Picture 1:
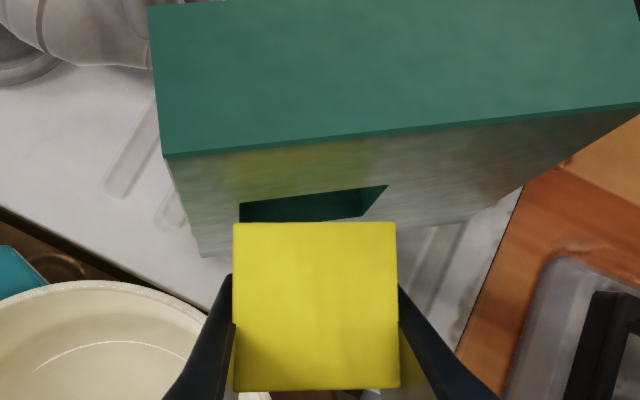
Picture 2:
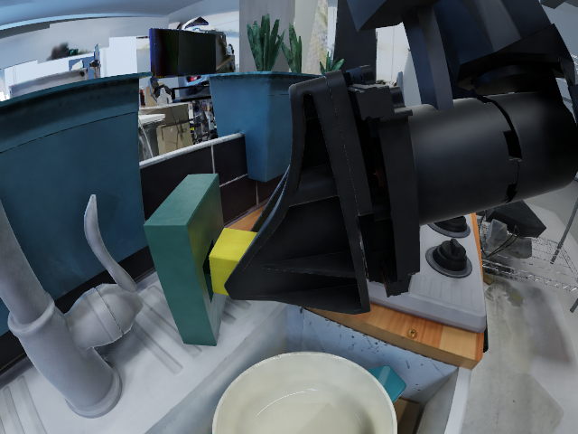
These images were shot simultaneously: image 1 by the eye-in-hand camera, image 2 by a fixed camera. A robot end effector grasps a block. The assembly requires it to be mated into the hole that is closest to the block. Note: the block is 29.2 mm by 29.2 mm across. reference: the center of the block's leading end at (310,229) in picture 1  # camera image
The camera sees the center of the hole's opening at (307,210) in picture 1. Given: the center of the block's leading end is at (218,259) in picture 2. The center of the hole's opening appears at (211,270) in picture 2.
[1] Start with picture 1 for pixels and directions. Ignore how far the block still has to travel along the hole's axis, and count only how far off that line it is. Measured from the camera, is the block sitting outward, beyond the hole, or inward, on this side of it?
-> Inward
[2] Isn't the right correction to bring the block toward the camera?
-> No
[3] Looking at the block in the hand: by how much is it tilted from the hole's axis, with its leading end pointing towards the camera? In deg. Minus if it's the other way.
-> +4
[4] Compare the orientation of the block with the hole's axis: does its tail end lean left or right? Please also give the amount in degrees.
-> Left, 8°
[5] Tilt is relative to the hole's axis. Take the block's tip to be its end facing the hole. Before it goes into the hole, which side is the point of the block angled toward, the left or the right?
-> It's angled toward the right.
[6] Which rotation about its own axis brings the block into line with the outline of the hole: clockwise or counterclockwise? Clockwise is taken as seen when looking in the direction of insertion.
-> Clockwise
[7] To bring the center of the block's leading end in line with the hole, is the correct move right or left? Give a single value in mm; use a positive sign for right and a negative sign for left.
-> +0.2
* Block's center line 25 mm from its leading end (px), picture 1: (311,357)
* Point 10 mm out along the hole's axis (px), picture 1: (315,255)
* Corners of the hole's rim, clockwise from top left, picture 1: (239,203), (389,184), (362,216), (239,232)
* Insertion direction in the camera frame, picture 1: [-0.16, -0.96, 0.22]
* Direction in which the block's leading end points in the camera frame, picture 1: [-0.02, -0.99, 0.15]
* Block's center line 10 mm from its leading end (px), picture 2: (233,262)
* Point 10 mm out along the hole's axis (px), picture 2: (226,271)
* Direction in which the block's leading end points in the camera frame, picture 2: [-0.99, -0.13, 0.03]
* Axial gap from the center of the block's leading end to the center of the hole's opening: 6.1 mm
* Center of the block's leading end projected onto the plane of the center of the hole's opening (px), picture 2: (208,259)
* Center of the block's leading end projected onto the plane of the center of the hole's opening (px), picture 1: (305,200)
